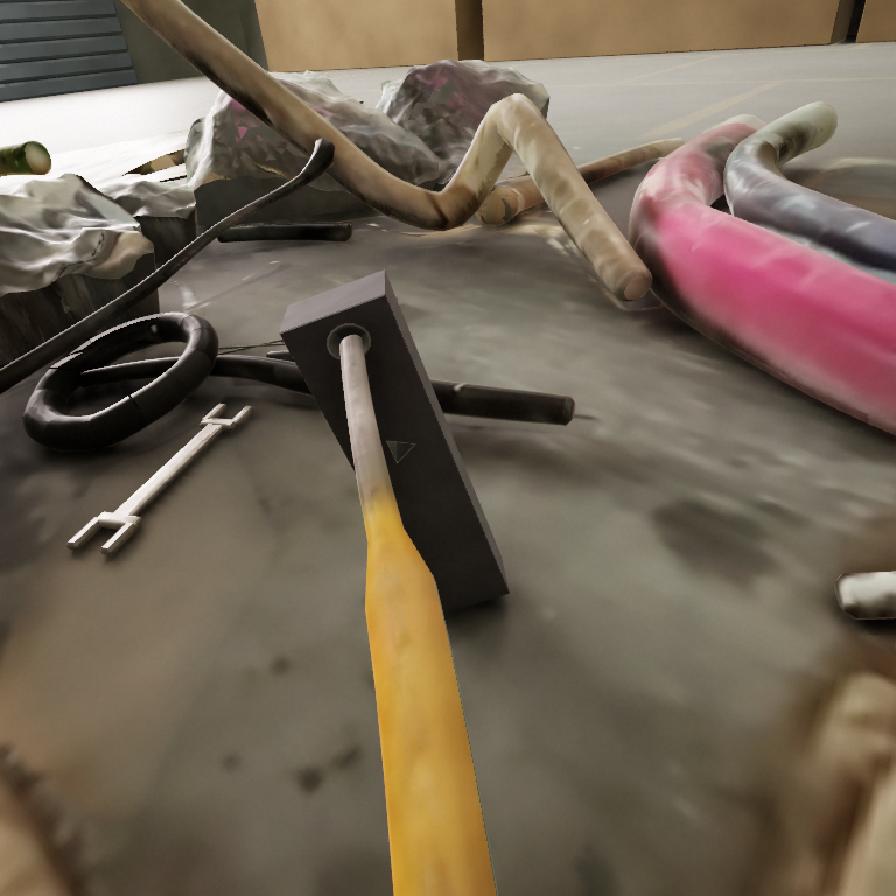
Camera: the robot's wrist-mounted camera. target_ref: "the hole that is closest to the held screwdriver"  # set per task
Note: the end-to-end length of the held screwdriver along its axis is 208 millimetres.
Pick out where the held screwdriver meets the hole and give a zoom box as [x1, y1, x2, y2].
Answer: [290, 250, 430, 390]
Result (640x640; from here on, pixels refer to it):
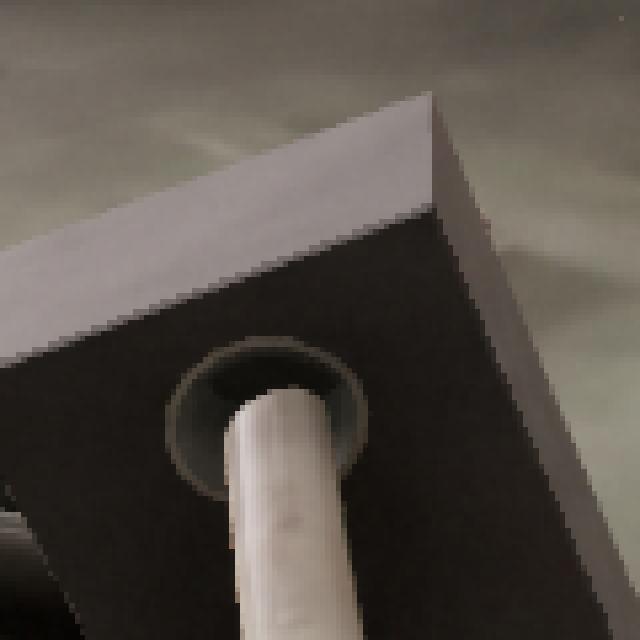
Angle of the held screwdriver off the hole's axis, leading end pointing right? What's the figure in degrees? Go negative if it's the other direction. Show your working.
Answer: Leading end at [276, 420]
10 mm back along its center line: [295, 545]
If it were straight, that would be at [266, 517]
The difference has a component of 31.6 px right
At about 23.31 px/mm, that's 31.6 / 23.31 = 1.4 mm
Its back end leans asin(1.4 / 10) = 8° that way, so its leading end points left
Answer: -8
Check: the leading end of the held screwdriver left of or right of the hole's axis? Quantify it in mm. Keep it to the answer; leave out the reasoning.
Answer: right, 0.4 mm
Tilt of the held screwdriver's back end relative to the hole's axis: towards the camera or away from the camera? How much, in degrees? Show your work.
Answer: Leading end at [276, 420]
10 mm back along its center line: [295, 545]
If it were straight, that would be at [266, 517]
The difference has a component of 27.1 px away from the camera
At about 20.69 px/mm, that's 27.1 / 20.69 = 1.3 mm
Its back end leans asin(1.3 / 10) = 7° that way, so its leading end points towards the camera
Answer: away, 7 deg
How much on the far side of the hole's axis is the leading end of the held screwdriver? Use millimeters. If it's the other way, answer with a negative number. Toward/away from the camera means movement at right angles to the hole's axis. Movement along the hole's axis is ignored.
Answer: -2.0
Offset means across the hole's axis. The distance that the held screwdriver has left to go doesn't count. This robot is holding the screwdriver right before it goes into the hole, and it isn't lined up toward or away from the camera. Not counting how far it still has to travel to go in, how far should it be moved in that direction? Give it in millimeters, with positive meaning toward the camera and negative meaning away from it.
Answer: -2.0 mm
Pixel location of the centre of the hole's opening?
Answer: [267, 425]
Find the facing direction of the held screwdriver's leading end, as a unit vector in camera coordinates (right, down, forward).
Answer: [-0.20, -0.67, 0.72]
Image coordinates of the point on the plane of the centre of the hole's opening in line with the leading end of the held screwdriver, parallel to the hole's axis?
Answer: [279, 387]
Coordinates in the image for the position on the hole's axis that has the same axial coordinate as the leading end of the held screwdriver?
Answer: [263, 459]
